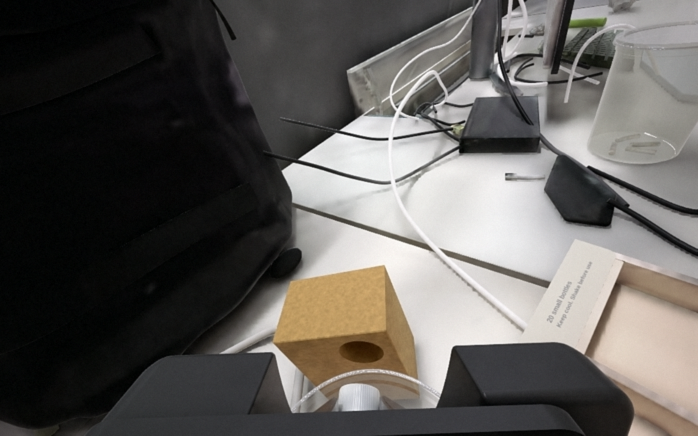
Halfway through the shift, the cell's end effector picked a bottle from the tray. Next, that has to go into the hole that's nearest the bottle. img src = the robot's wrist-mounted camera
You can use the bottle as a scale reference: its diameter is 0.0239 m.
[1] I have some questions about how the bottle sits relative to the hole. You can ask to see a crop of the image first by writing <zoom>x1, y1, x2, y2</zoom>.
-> <zoom>300, 300, 420, 420</zoom>
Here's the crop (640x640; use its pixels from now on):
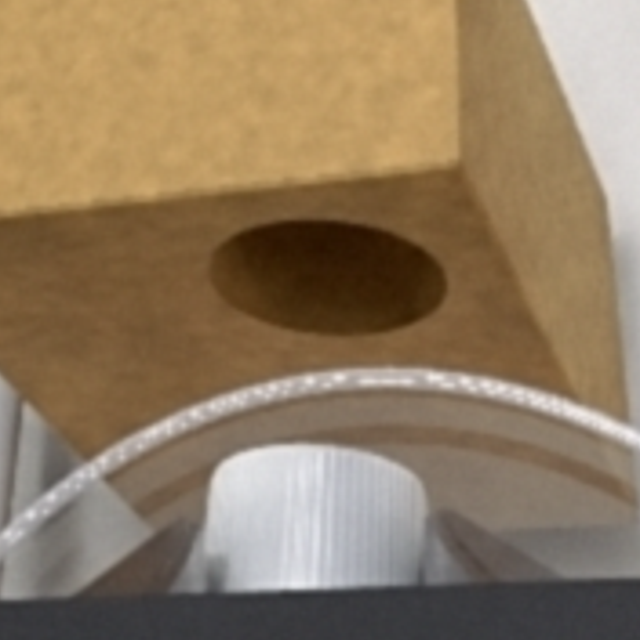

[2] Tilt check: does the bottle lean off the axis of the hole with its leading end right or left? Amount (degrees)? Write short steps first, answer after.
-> Leading end at (318, 483)
10 mm back along its center line: (313, 602)
If it were straight, that would be at (313, 602)
The difference has a component of 0.7 px right
At about 10.86 px/mm, that's 0.7 / 10.86 = 0.1 mm
Its rear end leans asin(0.1 / 10) = 1° that way, so its leading end points left
Final answer: 1° left
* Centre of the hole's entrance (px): (326, 280)
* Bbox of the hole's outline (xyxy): [208, 219, 447, 335]
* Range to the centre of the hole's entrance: 18.3 cm
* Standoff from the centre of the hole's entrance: 20.9 mm
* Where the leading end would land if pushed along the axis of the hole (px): (328, 272)
